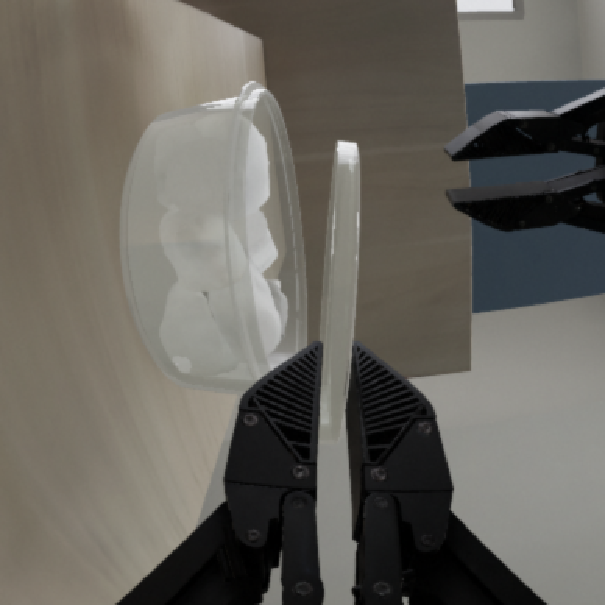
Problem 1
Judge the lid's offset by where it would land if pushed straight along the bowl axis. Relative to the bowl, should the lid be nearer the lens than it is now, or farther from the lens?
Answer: Nearer
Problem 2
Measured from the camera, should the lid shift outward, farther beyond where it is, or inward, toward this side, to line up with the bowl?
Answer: Inward
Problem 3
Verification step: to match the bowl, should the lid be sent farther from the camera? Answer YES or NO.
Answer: NO
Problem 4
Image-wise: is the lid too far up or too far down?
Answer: Too far down
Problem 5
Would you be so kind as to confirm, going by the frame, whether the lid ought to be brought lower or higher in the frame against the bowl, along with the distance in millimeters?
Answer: Higher, 24 mm
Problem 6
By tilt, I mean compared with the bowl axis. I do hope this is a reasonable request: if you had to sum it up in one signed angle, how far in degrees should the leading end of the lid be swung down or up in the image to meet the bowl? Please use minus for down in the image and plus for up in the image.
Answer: -9°
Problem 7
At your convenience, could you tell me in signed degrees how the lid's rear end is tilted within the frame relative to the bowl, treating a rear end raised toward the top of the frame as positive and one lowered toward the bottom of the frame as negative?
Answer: -9°
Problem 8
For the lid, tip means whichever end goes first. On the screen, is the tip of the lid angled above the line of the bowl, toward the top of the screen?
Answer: Yes
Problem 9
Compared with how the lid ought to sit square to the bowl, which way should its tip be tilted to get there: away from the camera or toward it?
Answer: Away from the camera
